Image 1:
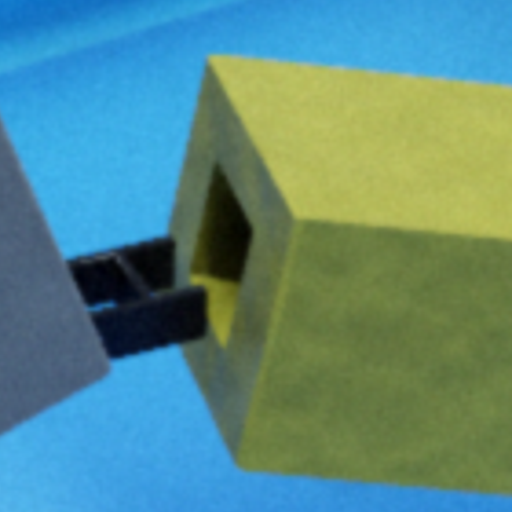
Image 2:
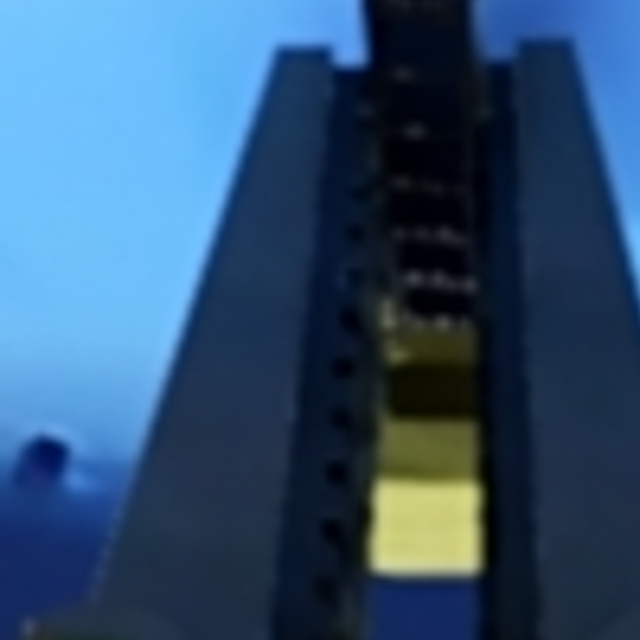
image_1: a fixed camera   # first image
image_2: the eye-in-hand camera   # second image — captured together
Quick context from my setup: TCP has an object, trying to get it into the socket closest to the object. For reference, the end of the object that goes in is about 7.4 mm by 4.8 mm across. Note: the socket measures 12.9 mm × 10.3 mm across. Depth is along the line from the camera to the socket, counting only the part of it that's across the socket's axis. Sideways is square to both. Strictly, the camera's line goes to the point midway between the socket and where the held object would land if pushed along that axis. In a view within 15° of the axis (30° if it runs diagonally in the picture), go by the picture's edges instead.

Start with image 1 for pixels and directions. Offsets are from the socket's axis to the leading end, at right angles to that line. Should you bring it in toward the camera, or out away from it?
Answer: Out away from it
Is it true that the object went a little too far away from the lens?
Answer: No
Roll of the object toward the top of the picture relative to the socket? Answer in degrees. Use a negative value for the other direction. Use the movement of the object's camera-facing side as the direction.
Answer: -11
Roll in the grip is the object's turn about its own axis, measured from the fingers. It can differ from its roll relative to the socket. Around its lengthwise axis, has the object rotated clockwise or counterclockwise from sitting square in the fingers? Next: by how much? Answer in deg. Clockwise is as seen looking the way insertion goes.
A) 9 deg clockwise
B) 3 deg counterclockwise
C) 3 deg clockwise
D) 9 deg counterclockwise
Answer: A
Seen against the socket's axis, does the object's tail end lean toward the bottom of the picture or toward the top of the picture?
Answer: Down
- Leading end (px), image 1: [188, 285]
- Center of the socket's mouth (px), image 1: [220, 253]
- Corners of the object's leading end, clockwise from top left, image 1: [170, 233], [208, 289], [206, 338], [169, 281]
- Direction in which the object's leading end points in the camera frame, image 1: [0.95, -0.22, 0.20]
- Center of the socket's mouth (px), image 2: [465, 363]
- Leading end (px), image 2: [444, 331]
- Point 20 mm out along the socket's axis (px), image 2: [508, 289]
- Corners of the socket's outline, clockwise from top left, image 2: [386, 302], [541, 306], [545, 425], [386, 422]
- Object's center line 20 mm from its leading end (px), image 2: [434, 183]
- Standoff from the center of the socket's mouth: 2.6 mm
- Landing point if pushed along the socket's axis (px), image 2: [439, 340]
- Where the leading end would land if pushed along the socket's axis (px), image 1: [220, 289]
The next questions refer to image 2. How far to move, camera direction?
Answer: 0.8 mm toward the camera.
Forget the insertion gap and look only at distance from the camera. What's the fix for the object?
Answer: Move it toward the camera.
